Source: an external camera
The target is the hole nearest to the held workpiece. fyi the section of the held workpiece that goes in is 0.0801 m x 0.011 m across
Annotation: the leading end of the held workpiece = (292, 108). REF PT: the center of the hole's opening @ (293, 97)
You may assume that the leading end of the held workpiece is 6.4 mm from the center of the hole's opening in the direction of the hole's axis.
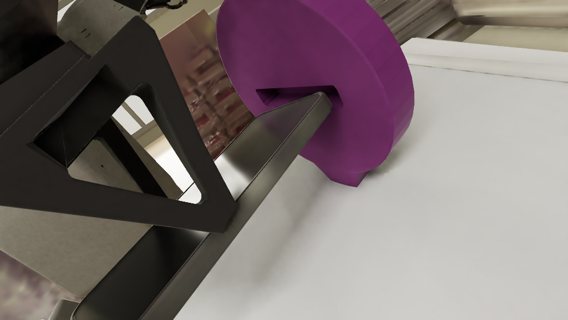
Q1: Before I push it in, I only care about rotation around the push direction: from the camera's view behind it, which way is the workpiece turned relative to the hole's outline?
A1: Counterclockwise
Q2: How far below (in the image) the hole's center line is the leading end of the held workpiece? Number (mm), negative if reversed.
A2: +4.8
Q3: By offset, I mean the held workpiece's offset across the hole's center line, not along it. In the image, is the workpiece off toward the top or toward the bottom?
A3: Bottom
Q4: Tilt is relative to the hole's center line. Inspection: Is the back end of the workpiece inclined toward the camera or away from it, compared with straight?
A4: The back end is inclined 9° toward the camera.
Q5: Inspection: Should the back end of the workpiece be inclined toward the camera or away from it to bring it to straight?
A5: The back end should be inclined 9° away from the camera.
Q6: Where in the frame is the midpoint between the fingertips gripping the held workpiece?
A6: (190, 216)
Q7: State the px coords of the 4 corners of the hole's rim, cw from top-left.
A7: (254, 89), (334, 85), (345, 108), (265, 106)
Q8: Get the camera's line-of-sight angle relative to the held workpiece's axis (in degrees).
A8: 52°
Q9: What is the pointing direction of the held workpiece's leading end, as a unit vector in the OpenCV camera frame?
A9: [0.53, -0.68, 0.50]
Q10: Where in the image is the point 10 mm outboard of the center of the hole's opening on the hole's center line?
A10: (284, 106)
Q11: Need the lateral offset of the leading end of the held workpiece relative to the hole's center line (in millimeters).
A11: 4.8 mm
